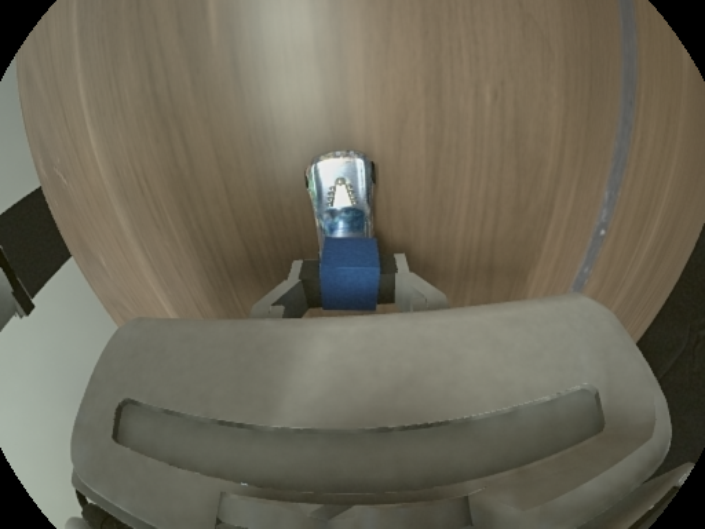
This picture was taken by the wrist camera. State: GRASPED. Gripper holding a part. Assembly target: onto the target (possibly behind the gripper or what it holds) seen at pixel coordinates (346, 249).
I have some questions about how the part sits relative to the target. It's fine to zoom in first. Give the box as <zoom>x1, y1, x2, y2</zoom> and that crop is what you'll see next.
<zoom>280, 190, 420, 330</zoom>
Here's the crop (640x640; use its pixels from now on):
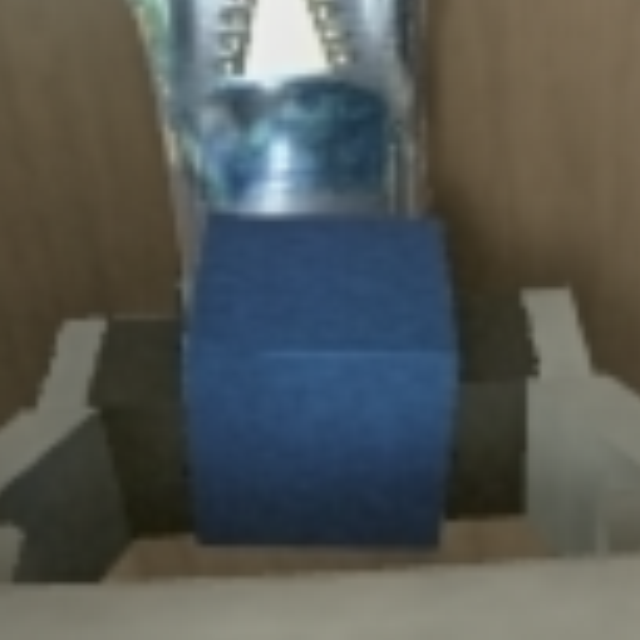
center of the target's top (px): [303, 269]
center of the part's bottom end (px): [321, 310]
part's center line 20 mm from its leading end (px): [319, 427]
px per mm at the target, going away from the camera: 7.6
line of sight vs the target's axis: 33°
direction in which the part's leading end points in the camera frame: [0.00, -0.59, 0.81]
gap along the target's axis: 2.0 mm
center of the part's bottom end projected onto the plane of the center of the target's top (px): [321, 300]
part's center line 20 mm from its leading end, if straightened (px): [321, 426]

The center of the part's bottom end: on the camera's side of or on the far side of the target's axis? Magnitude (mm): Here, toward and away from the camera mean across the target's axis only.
far side, 4.1 mm

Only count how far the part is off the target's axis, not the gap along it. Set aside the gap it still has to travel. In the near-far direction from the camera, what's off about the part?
It's too far from the camera.

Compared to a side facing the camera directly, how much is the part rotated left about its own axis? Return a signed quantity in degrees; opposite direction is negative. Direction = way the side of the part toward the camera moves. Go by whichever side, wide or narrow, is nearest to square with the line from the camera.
0
